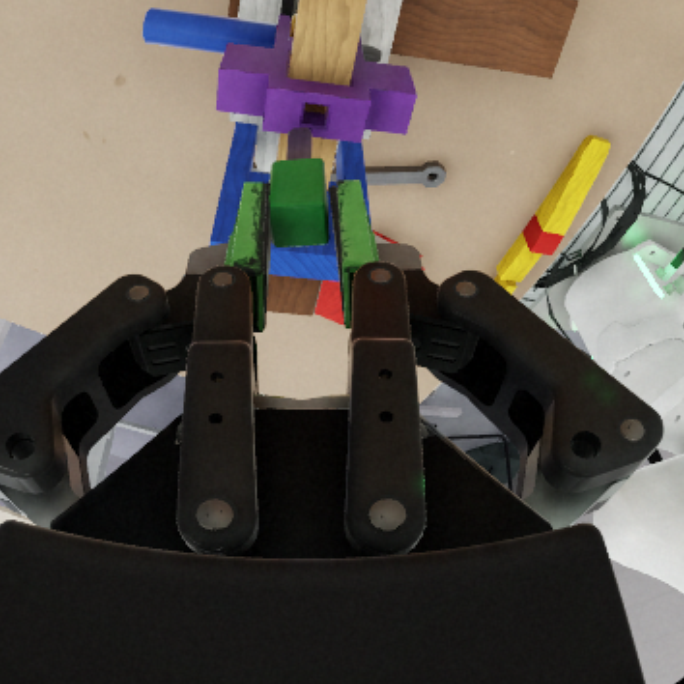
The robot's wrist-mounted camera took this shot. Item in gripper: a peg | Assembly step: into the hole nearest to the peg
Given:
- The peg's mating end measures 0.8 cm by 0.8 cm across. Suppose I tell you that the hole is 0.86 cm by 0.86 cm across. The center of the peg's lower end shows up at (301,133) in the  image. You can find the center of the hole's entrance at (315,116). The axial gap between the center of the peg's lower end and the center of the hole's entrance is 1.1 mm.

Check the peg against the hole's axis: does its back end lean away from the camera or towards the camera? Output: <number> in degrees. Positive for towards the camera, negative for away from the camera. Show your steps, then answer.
Leading end at (301,133)
50 mm back along its center line: (298,223)
If it were straight, that would be at (296,234)
The difference has a component of 10.5 px towards the camera
At about 2.55 px/mm, that's 10.5 / 2.55 = 4.1 mm
Its back end leans asin(4.1 / 50) = 5° that way, so its leading end points away from the camera
So: 5

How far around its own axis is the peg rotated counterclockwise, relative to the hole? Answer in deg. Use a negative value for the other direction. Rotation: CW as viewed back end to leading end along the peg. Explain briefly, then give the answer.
Across its leading end, its midline runs from (292,134) to (309,132)
Matched to the hole, that would run from (292,132) to (309,134)
So it's rolled about 13° counterclockwise
So: 13

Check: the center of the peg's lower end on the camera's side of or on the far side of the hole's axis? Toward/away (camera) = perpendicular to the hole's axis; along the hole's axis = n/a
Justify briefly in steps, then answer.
Leading end at (301,133), hole at (315,116)
Gap along the axis ≈ 1.1 mm
Pushed straight in, it lands at (301,131)
Its miss has a component of 16.0 px away from the camera
Scale that way ≈ 2.38 px/mm
Offset = 16.0 / 2.38 = 6.7 mm
So: far side

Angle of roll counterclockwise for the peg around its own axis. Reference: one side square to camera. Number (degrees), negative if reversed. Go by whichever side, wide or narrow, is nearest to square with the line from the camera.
7
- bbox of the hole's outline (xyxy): [300, 103, 331, 128]
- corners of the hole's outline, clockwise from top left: (304,103), (331,106), (326,128), (300,125)
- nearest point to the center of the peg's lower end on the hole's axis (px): (315,118)
